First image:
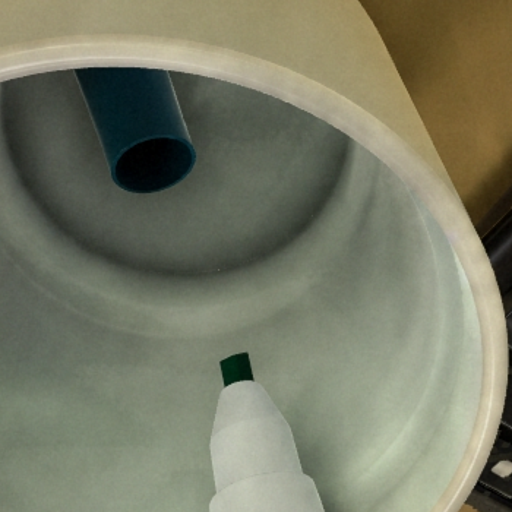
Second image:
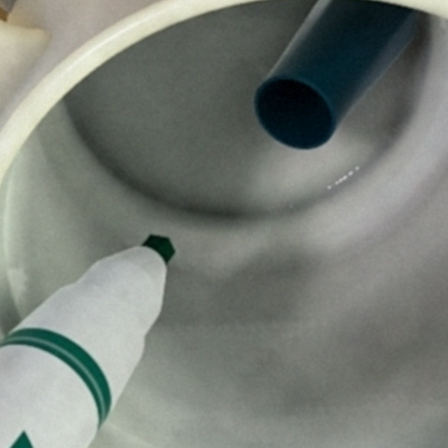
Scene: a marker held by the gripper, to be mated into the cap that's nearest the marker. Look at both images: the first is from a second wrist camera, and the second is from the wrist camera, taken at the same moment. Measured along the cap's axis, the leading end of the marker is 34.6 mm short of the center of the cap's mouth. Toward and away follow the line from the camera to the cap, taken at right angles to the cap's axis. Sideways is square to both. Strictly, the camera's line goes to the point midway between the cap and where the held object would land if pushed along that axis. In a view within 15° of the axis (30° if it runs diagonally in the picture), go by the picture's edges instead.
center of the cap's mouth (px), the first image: (154, 165)
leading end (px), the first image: (235, 351)
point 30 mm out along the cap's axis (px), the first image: (205, 312)
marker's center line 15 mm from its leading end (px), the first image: (253, 437)
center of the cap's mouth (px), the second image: (294, 113)
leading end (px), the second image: (161, 239)
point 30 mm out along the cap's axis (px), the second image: (213, 219)
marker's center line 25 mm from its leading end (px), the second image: (89, 330)
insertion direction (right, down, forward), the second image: [0.51, -0.61, 0.60]
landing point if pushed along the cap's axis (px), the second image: (257, 117)
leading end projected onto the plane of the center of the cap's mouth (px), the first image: (175, 184)

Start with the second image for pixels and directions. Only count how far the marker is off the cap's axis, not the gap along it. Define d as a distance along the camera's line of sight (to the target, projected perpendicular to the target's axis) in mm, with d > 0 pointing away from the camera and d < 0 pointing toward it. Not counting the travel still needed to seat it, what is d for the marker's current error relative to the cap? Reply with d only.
6

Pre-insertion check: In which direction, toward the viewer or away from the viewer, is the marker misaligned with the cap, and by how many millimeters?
Away from the viewer, 6 mm

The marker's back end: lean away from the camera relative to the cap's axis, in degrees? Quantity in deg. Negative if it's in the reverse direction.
-7.9

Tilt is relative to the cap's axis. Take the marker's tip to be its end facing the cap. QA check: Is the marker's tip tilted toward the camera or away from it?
The tip is tilted 7.9° away from the camera.

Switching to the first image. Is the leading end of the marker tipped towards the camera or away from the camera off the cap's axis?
away
